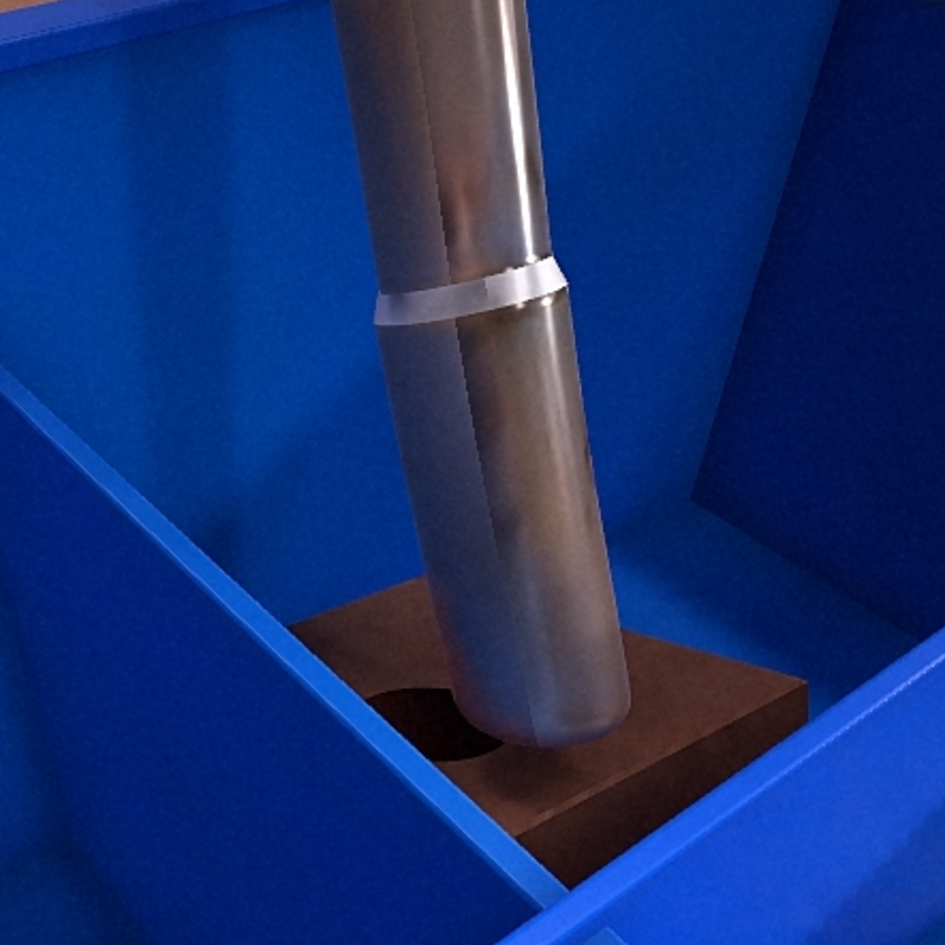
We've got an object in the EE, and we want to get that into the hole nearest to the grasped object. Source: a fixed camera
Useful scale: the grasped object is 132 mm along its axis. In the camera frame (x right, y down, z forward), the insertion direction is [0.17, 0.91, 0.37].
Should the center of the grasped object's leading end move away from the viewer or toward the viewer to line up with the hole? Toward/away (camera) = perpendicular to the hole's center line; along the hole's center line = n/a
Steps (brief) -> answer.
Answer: Leading end at [541, 715], hole at [426, 722]
Gap along the axis ≈ 7.1 mm
Pushed straight in, it lands at [546, 772]
Its miss has a component of 60.9 px toward the viewer
Scale that way ≈ 3.89 px/mm
Offset = 60.9 / 3.89 = 15.7 mm
Answer: Away
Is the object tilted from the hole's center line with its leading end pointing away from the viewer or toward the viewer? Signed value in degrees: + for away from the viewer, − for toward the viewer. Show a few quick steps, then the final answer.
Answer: If it were straight, the object would be seen about 64° from end-on
It's seen about 63° from end-on
Its back end leans 64 - 63 = 1° toward the viewer, so its leading end points away from the viewer
Answer: +1
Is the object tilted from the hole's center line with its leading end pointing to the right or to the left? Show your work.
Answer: Leading end at [541, 715]
50 mm back along its center line: [463, 237]
If it were straight, that would be at [497, 230]
The difference has a component of 34.3 px to the left
At about 11.09 px/mm, that's 34.3 / 11.09 = 3.1 mm
Its back end leans asin(3.1 / 50) = 4° that way, so its leading end points to the right
Answer: Right
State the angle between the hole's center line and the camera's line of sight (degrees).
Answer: 64°
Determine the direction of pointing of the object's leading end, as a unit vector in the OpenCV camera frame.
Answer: [0.23, 0.90, 0.37]
